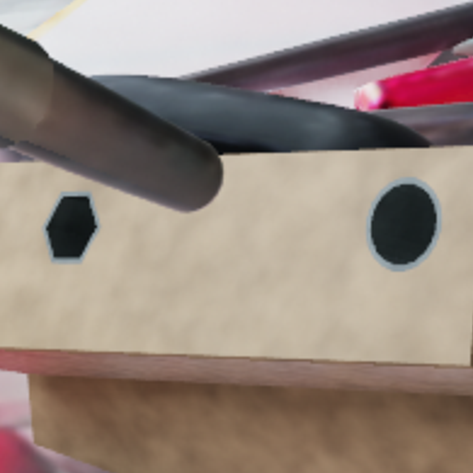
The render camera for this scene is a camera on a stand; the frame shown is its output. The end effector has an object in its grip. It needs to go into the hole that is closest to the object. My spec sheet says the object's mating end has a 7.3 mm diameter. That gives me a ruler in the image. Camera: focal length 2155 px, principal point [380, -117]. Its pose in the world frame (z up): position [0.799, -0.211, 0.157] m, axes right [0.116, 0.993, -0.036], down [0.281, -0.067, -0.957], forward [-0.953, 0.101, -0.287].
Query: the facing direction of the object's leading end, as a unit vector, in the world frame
[-0.56, 0.58, -0.60]

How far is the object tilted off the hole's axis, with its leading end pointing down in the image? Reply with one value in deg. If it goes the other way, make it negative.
6

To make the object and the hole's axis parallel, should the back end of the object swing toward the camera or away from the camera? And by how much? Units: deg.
away, 3 deg

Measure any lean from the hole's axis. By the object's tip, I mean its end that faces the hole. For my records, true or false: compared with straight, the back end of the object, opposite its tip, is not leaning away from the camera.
True

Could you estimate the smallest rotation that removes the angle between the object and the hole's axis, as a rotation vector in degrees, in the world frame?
[5, 3, -2]

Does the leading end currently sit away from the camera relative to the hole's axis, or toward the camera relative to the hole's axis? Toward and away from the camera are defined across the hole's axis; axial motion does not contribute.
away

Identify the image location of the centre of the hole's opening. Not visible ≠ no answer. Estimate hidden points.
[403, 224]

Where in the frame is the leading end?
[200, 181]

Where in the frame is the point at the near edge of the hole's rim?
[435, 232]

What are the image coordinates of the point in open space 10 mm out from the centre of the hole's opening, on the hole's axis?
[340, 206]

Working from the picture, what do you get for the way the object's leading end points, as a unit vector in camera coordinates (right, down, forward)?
[0.53, 0.38, 0.76]

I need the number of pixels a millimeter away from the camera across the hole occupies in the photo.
8.1

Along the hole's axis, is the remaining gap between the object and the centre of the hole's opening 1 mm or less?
no

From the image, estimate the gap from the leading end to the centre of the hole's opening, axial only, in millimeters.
26.1 mm

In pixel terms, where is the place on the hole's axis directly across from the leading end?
[228, 174]

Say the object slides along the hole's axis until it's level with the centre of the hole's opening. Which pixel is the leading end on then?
[376, 229]
